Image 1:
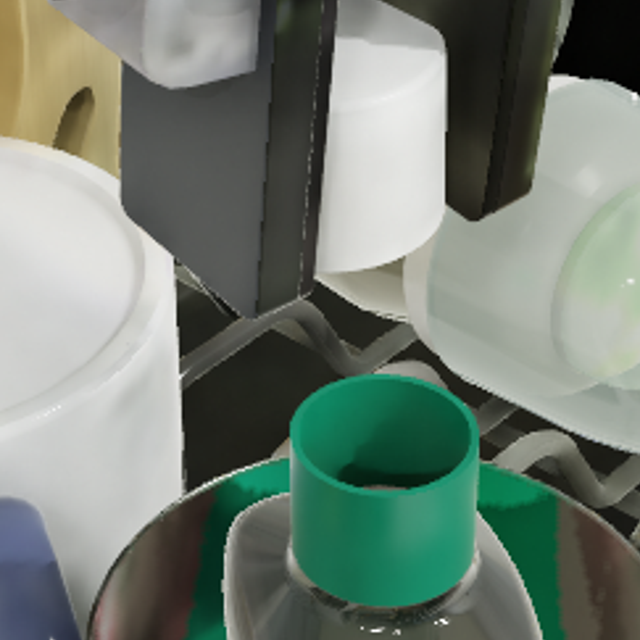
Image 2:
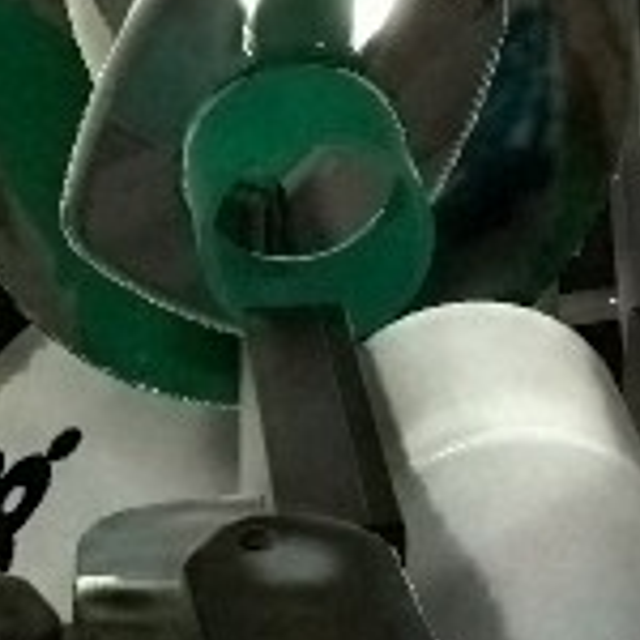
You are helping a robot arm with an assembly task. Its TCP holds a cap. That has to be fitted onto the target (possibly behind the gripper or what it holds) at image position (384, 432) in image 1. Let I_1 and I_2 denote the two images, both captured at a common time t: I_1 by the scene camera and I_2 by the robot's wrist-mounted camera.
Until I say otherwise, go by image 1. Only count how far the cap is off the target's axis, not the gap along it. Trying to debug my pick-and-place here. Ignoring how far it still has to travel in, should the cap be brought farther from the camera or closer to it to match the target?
Farther
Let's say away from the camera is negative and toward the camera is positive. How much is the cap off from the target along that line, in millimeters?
+3.8 mm
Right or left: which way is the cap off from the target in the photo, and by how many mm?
Left, 6.4 mm
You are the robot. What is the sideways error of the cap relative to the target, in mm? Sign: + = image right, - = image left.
-6.4 mm
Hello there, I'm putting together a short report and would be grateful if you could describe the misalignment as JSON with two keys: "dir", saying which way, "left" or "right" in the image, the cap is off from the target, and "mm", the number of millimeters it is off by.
{"dir": "left", "mm": 6.4}
